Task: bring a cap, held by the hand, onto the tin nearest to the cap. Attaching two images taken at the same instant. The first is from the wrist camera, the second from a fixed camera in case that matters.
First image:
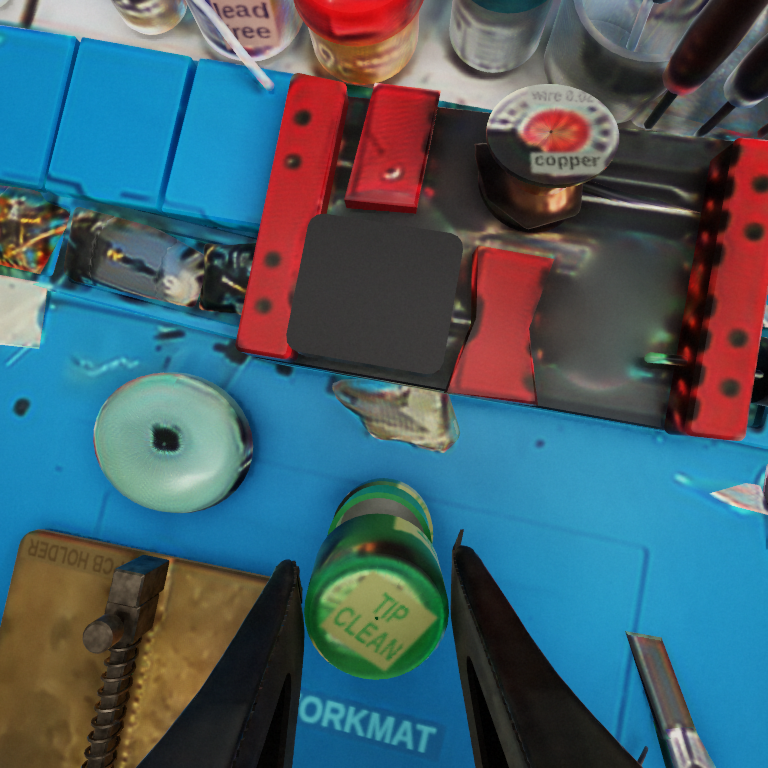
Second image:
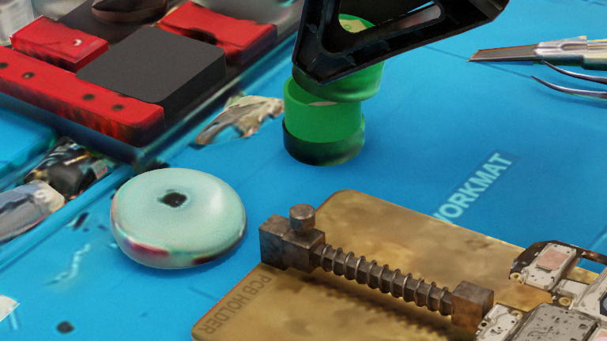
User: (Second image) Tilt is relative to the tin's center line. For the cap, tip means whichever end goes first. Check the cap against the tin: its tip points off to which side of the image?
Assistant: Left
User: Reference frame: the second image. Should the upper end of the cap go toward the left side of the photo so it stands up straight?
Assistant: Yes
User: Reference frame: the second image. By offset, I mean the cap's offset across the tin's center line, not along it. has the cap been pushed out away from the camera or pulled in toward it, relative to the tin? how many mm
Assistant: pulled in toward the camera, 2.2 mm
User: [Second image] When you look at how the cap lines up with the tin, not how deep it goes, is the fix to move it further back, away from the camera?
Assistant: Yes
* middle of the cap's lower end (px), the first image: (376, 574)
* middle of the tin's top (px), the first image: (378, 546)
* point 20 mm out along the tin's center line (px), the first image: (372, 571)
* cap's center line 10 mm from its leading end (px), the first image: (376, 598)
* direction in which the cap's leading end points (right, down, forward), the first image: [-0.02, -0.11, 0.99]
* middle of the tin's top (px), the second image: (322, 86)
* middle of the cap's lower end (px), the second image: (335, 77)
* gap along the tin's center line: 4.8 mm
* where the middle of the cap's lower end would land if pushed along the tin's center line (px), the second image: (336, 89)
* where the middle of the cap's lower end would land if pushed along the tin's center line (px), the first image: (378, 567)
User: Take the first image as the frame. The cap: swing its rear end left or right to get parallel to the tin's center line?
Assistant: left
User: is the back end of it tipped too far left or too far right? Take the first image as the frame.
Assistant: right
